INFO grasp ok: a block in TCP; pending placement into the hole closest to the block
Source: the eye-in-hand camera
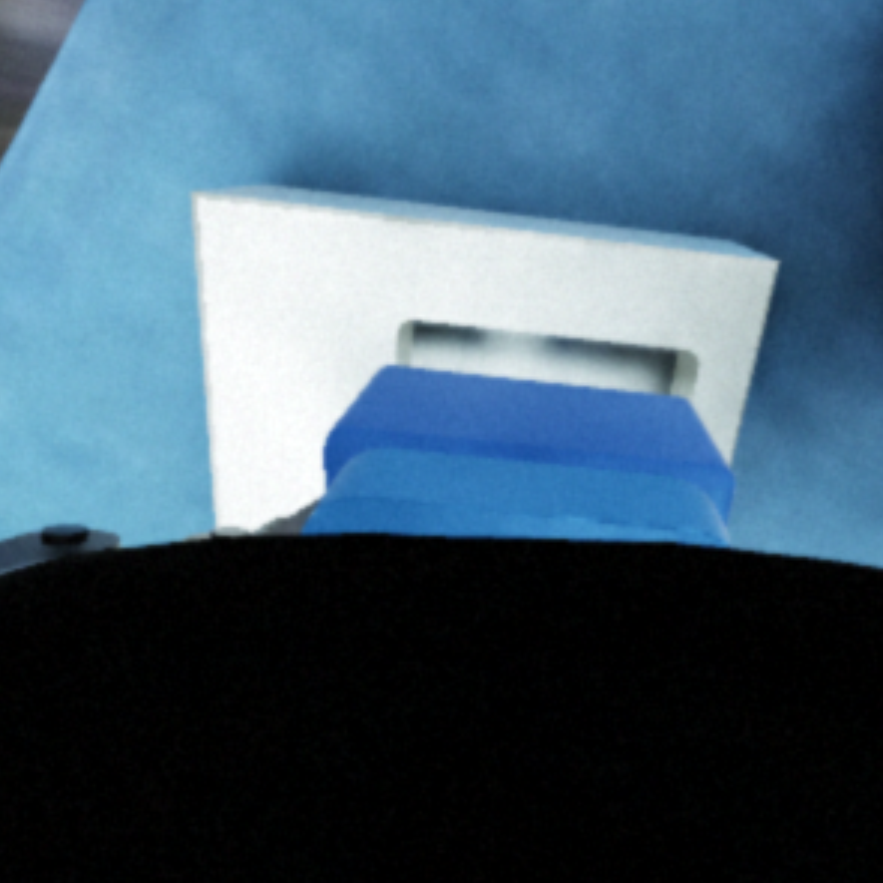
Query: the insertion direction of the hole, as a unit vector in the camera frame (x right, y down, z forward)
[-0.02, -0.39, 0.92]
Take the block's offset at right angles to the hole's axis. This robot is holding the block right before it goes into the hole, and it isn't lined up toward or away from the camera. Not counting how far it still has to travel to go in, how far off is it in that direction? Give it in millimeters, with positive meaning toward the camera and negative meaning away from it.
-4.8 mm
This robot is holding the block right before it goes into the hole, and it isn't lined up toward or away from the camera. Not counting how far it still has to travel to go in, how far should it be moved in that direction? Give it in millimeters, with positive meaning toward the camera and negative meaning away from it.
+4.8 mm
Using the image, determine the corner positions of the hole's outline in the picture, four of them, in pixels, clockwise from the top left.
(397, 317), (702, 351), (650, 605), (388, 582)
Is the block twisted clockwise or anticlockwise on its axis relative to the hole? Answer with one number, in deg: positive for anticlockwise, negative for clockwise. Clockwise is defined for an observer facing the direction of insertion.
0.0
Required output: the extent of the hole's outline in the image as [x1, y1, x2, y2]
[388, 317, 702, 605]
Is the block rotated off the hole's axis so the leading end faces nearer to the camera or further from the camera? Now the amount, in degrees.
nearer, 0.1°
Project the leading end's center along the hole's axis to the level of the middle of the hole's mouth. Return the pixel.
(522, 492)
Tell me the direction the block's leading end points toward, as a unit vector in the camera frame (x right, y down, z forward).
[0.00, -0.39, 0.92]
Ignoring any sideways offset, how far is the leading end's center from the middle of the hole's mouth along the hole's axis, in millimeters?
15.0 mm
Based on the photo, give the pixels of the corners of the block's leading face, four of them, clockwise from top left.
(374, 362), (696, 397), (643, 655), (369, 630)
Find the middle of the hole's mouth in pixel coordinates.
(535, 474)
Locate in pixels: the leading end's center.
(521, 522)
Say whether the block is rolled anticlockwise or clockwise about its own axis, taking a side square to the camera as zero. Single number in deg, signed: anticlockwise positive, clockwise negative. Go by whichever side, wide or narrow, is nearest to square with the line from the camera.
-2.4
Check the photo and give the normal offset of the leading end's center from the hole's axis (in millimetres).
5.6 mm
